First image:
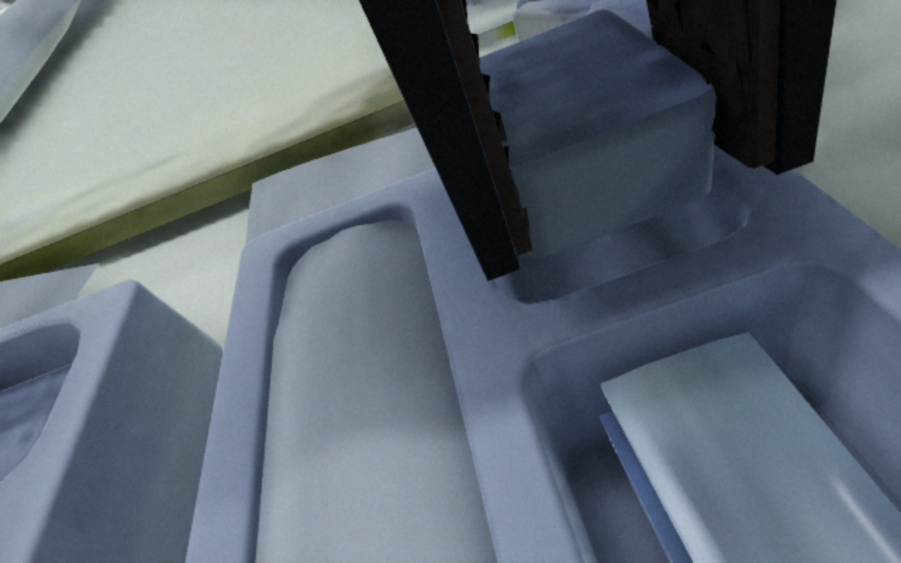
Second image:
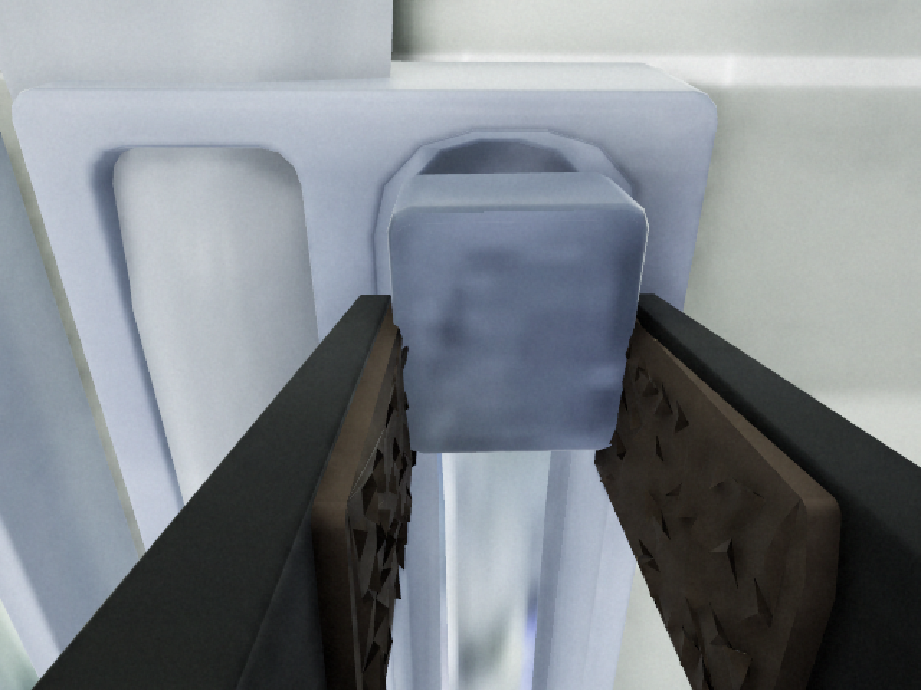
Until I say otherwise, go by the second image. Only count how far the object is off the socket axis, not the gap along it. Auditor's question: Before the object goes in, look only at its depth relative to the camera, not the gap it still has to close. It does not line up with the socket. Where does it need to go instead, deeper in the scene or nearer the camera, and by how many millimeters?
Deeper in the scene, 1.6 mm
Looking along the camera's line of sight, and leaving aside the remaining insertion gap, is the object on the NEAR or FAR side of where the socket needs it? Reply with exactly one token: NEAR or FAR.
NEAR
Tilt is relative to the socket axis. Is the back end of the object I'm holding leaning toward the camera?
No.
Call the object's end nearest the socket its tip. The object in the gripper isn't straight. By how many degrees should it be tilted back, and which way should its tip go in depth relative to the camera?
3°, tip away from the camera
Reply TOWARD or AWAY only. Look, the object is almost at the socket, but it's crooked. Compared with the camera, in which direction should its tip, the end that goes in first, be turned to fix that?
AWAY
